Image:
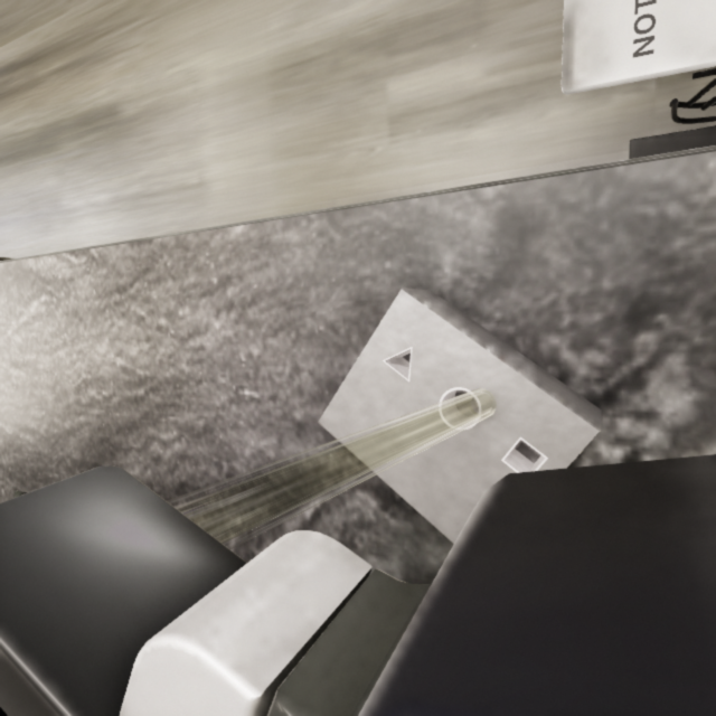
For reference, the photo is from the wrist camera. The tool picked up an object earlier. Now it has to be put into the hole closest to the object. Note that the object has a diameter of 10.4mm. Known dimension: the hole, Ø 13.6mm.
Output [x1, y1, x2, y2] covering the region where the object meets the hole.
[430, 350, 580, 500]
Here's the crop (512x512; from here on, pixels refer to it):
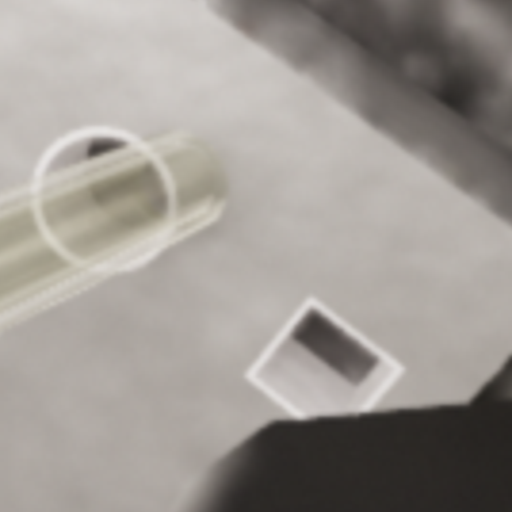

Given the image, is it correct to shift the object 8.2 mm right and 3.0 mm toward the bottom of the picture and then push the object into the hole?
Not yet. That move goes the wrong way. Swing the object's back end 8° right, pivoting on its leading end. Shift the object 8.2 mm left and 3.0 mm toward the bottom of the picture. Then push it straight in.

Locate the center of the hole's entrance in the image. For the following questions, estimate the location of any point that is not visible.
(102, 200)

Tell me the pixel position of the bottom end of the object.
(178, 181)

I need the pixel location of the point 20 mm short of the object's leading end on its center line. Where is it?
(99, 216)

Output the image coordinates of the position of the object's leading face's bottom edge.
(177, 231)

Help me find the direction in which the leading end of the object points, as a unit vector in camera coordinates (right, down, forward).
[0.58, -0.08, 0.81]

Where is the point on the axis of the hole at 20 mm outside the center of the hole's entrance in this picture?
(46, 239)

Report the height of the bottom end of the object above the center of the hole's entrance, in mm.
1.5

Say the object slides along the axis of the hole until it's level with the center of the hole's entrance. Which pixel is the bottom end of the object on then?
(182, 178)

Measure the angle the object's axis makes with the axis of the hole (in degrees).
8
